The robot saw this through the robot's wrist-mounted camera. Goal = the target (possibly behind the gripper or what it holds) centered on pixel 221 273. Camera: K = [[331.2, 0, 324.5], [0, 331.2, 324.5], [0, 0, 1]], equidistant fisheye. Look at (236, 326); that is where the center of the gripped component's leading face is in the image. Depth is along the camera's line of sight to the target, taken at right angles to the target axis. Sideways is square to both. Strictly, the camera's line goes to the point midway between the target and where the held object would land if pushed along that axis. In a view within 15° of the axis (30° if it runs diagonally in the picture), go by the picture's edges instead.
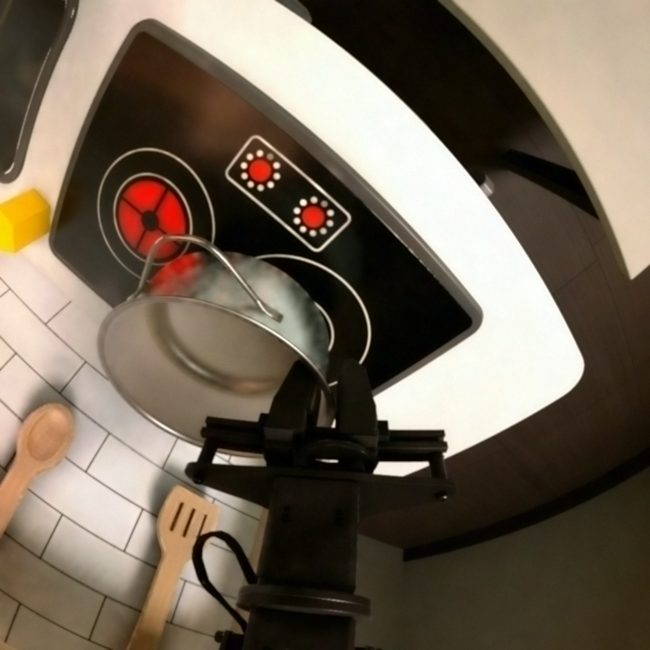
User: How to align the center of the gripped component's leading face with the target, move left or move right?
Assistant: left
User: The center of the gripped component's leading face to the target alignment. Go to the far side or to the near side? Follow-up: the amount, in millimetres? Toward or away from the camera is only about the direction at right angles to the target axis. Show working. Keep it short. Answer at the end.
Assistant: Leading end at (236, 326), target at (221, 273)
Gap along the axis ≈ 21.6 mm
Pushed straight on, it lands at (248, 306)
Its miss has a component of 11.1 px to the far side
Scale that way ≈ 1.3 px/mm
Offset = 11.1 / 1.3 = 8.5 mm
Answer: near side, 8.5 mm
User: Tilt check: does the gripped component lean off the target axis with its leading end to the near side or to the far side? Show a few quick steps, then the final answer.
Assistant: If it were straight, the gripped component would be seen about 42° from end-on
It's seen about 46° from end-on
Its tail end leans 46 - 42 = 4° to the far side, so its leading end points to the near side
Answer: near side
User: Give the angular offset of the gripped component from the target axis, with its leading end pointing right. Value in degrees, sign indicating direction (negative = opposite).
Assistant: -5
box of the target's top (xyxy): [51, 28, 476, 435]
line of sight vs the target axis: 37°
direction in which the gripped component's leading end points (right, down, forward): [0.09, -0.66, 0.75]
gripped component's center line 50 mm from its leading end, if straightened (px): (201, 389)
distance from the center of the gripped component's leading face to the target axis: 27.3 mm
